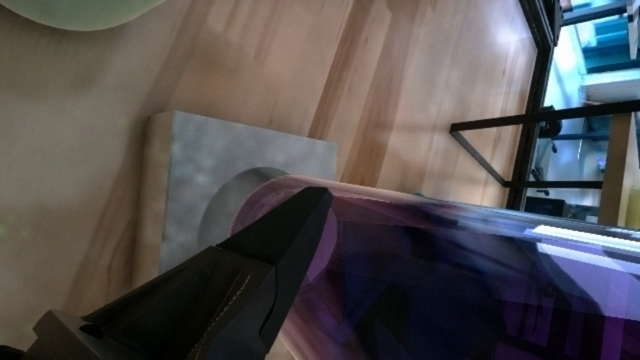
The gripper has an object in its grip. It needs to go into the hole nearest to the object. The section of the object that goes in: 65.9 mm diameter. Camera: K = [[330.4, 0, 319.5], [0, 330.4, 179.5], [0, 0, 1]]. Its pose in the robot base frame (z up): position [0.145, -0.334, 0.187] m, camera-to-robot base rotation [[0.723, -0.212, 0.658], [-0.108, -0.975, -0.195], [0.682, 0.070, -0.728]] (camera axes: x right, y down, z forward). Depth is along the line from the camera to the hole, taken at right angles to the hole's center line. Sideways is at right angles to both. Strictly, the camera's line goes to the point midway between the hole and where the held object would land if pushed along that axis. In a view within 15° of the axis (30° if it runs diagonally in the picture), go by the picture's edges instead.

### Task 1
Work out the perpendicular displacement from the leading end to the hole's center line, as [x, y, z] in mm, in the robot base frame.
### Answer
[-8.7, 2.3, 0.0]

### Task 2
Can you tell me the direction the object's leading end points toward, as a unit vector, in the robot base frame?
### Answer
[0.10, 0.10, -0.99]

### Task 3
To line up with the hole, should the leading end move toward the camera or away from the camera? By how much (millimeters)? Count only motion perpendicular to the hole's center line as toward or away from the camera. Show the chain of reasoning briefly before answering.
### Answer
Leading end at x=284, y=234, hole at x=263, y=233
Gap along the axis ≈ 5.7 mm
Pushed straight in, it lands at x=277, y=232
Its miss has a component of 13.5 px away from the camera
Scale that way ≈ 1.58 px/mm
Offset = 13.5 / 1.58 = 8.5 mm
Final answer: toward, 8.5 mm

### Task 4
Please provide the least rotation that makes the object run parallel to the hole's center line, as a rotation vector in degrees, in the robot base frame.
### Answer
[-6, 6, 0]

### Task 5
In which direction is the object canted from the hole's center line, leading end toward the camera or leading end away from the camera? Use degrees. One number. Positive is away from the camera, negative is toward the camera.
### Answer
2

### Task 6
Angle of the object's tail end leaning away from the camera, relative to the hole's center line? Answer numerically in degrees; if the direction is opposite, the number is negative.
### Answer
-2

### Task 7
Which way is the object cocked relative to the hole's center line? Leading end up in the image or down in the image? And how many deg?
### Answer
up, 8°

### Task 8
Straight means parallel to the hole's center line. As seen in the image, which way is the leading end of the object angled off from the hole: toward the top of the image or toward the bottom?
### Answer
top

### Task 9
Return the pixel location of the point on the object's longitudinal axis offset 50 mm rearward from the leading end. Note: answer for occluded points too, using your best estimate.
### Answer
x=353, y=275

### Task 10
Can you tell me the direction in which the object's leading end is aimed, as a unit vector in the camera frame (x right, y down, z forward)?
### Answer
[-0.61, -0.19, 0.77]

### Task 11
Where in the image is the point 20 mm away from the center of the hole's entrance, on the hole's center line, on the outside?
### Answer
x=287, y=242

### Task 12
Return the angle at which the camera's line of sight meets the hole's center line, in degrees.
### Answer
36°

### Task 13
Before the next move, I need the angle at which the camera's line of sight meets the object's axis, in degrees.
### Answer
38°

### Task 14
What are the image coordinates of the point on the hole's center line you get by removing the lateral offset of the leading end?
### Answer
x=269, y=236

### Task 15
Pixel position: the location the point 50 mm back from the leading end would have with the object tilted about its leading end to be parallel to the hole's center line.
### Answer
x=361, y=259

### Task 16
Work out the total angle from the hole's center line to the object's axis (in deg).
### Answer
8°

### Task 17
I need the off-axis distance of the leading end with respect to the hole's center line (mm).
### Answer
9.0 mm
